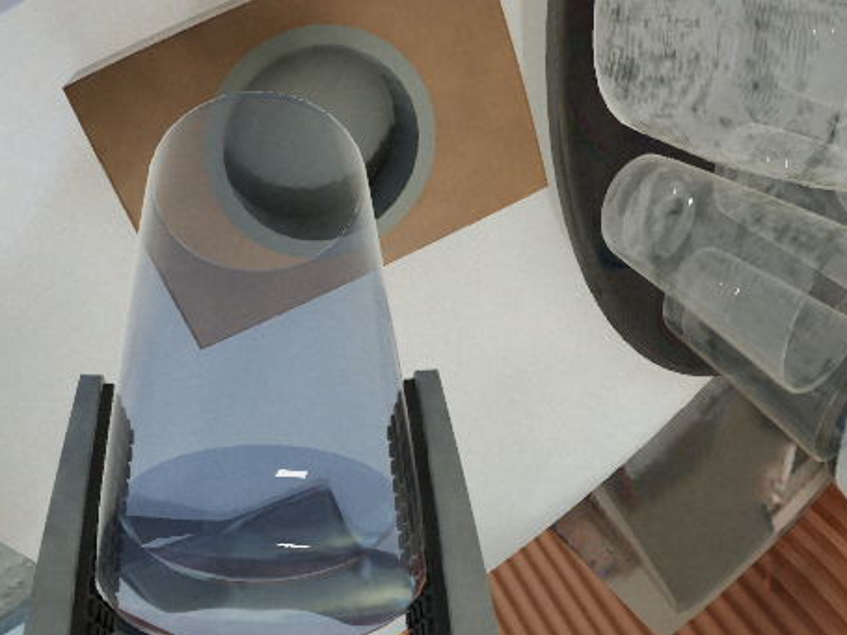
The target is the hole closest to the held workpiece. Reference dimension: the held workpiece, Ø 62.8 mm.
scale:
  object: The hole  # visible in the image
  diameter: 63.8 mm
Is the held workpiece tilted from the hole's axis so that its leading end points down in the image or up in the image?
Up

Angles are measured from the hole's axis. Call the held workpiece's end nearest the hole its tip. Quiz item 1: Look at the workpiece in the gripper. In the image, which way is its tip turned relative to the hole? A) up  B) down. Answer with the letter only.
A

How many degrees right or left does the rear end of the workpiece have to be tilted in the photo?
9° right.

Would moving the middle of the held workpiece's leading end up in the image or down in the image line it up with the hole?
Up

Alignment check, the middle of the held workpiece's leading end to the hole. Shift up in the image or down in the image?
Up

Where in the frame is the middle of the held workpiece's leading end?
(257, 188)

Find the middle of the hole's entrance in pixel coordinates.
(324, 145)

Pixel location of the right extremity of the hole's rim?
(418, 143)

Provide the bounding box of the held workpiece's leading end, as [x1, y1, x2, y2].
[150, 89, 363, 271]

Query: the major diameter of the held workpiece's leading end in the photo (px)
214 px

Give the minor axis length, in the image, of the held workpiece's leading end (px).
181 px

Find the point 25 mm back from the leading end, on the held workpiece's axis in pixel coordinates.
(257, 240)

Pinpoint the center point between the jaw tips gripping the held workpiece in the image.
(259, 399)

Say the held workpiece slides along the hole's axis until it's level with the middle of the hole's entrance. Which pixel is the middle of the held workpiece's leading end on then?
(249, 174)
